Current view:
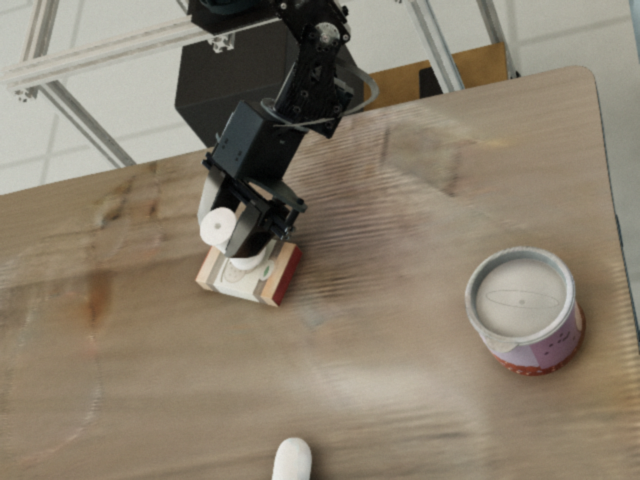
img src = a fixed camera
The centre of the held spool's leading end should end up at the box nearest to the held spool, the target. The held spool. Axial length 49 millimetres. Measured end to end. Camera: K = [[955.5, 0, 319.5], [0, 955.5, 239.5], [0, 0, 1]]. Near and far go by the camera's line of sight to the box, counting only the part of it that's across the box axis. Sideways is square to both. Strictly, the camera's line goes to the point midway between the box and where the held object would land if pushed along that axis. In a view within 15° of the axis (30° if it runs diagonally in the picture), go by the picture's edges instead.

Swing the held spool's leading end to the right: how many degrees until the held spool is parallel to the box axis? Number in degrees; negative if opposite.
-4.5

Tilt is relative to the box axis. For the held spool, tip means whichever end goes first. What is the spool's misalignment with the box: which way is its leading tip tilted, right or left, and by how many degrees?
Right, 4.5 degrees

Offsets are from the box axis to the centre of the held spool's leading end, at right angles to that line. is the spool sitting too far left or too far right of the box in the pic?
too far right

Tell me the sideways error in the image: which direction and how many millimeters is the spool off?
Right, 7.6 mm

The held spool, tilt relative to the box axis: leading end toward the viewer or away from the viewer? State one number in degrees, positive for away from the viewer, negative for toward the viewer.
3.5

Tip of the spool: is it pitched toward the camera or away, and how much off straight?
Away, 3.5°

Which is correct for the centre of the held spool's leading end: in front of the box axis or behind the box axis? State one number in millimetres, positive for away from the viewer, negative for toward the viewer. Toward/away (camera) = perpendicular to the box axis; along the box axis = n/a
0.7

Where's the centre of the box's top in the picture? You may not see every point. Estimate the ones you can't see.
[244, 262]

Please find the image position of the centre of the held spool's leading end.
[248, 252]

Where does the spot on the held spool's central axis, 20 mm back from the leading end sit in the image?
[236, 241]

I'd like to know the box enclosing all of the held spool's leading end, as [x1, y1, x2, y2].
[231, 234, 265, 270]

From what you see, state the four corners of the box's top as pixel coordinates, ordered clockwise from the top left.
[219, 228], [295, 243], [271, 298], [193, 280]

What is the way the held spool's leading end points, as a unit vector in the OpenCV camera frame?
[0.39, 0.40, 0.83]

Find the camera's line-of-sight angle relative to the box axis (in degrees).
39.9

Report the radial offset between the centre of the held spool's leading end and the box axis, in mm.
7.6
